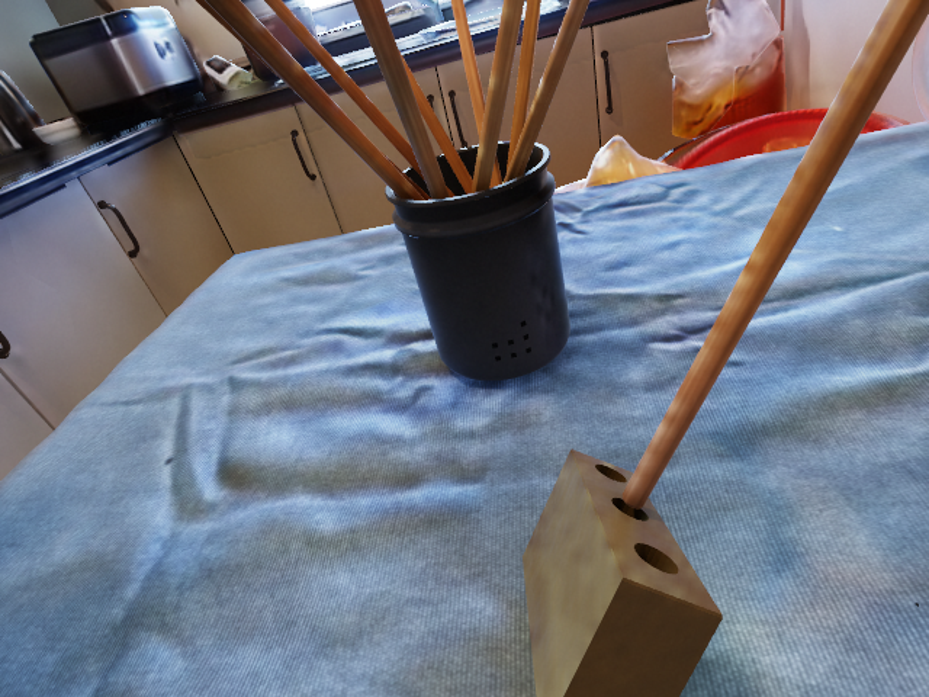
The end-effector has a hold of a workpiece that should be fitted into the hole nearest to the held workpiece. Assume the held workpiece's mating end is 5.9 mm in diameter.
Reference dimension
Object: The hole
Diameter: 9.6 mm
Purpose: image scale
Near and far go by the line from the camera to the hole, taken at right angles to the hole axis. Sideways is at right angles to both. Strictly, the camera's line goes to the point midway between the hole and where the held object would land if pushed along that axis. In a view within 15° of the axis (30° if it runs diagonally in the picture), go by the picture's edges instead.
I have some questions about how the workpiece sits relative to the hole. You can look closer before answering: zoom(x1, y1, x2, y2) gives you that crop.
zoom(580, 410, 730, 560)
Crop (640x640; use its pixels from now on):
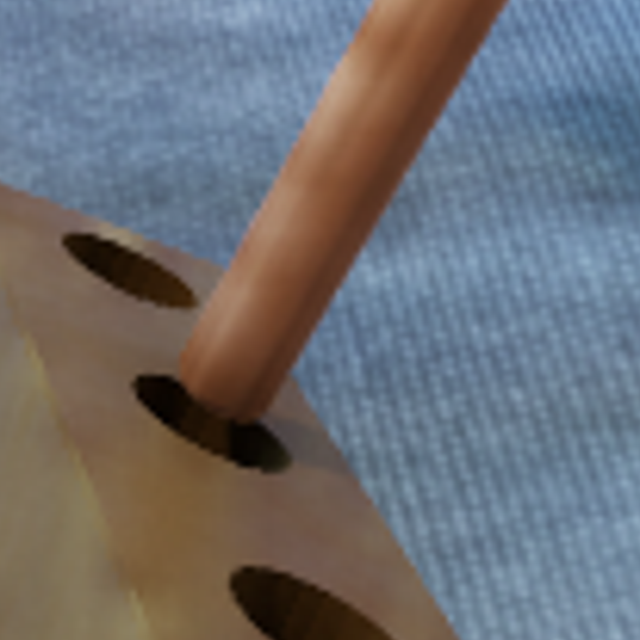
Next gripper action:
Tilt the workpiece's back end 3° left and 4° away from the camera, pivoting on its leading end. Then slide it straight in.
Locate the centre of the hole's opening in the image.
(210, 421)
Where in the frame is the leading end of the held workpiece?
(213, 401)
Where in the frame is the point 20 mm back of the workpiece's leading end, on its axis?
(373, 117)
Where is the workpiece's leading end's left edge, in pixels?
(168, 374)
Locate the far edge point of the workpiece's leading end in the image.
(222, 384)
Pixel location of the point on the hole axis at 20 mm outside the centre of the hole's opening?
(358, 123)
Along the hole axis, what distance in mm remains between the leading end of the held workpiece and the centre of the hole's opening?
0.9 mm
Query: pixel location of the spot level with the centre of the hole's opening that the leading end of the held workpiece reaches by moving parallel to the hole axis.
(207, 413)
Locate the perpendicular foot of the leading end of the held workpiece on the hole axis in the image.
(217, 409)
